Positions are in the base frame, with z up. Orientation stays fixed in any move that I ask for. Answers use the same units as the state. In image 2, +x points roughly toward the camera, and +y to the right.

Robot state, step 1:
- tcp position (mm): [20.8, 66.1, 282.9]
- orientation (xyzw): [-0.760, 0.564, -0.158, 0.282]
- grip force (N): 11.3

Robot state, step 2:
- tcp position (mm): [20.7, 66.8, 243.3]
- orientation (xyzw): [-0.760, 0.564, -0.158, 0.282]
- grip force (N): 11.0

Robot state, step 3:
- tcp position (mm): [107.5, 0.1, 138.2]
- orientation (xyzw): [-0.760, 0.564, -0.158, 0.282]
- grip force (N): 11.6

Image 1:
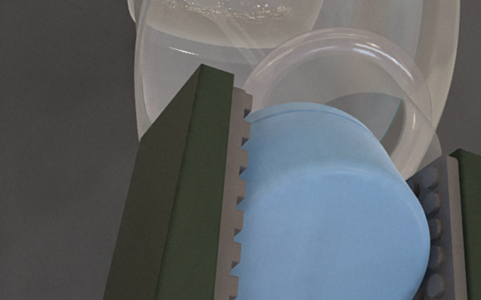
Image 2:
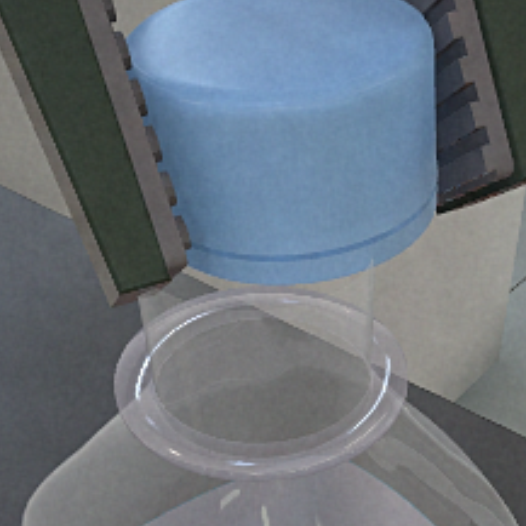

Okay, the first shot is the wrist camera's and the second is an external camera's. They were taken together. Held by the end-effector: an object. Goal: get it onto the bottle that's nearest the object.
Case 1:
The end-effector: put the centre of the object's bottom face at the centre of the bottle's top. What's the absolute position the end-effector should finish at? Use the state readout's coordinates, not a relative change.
[117.7, -4.6, 123.5]

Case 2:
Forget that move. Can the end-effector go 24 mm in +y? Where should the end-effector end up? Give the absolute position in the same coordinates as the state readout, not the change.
[107.5, 24.1, 138.2]
